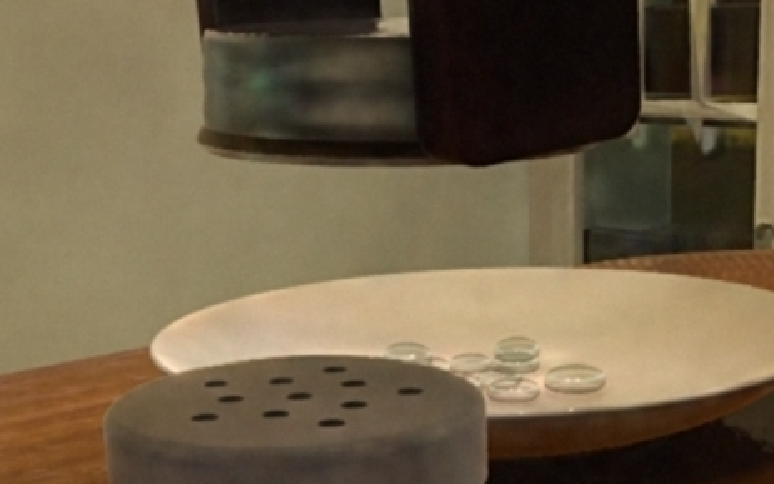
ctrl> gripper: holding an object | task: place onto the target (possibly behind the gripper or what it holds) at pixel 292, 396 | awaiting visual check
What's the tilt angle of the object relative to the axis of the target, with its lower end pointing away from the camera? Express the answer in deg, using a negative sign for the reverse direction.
0
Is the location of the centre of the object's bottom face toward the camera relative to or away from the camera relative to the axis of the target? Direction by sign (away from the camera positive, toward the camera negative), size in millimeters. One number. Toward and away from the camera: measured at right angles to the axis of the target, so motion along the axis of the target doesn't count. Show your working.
Lower end at [396, 142], target at [292, 396]
Gap along the axis ≈ 24.7 mm
Pushed straight on, it lands at [404, 362]
Its miss has a component of 29.5 px away from the camera
Scale that way ≈ 2.23 px/mm
Offset = 29.5 / 2.23 = 13.2 mm
So: 13.2
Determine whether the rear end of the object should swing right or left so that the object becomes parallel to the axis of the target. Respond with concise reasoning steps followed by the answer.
Lower end at [396, 142]
10 mm back along its center line: [397, 49]
If it were straight, that would be at [393, 49]
The difference has a component of 4.1 px right
At about 9.34 px/mm, that's 4.1 / 9.34 = 0.4 mm
Its rear end leans asin(0.4 / 10) = 2° that way, so its lower end points left
So: left
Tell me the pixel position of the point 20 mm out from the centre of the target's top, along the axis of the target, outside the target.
[281, 208]
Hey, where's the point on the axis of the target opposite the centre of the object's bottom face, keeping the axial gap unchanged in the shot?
[279, 162]
